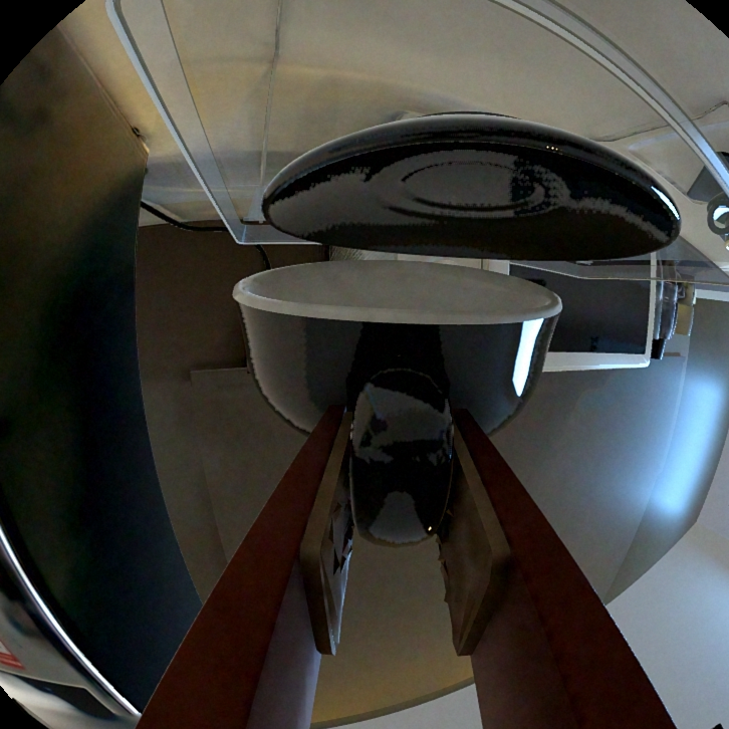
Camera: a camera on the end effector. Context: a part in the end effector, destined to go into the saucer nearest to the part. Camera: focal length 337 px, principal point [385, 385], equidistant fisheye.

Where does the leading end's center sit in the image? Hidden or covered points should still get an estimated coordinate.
[398, 271]

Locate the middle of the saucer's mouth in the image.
[471, 230]

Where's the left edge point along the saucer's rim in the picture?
[290, 233]

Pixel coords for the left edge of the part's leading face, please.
[256, 271]

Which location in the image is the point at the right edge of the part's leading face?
[552, 287]

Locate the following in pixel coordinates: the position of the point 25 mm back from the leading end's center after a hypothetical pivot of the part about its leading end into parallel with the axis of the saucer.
[396, 345]

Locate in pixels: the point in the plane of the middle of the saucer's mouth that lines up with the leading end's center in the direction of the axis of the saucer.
[399, 215]

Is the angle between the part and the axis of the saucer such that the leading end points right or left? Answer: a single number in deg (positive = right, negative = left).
2

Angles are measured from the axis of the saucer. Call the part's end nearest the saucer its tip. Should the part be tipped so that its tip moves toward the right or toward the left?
Its tip should move toward the left.

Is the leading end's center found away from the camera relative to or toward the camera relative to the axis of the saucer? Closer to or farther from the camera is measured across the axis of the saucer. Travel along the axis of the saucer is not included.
Toward

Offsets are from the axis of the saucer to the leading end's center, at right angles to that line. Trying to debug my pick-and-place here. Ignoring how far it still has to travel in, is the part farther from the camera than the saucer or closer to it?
Closer

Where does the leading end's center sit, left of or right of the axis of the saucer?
Left

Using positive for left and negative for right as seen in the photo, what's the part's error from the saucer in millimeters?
+26 mm

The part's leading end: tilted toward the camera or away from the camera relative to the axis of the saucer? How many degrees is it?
12 degrees toward
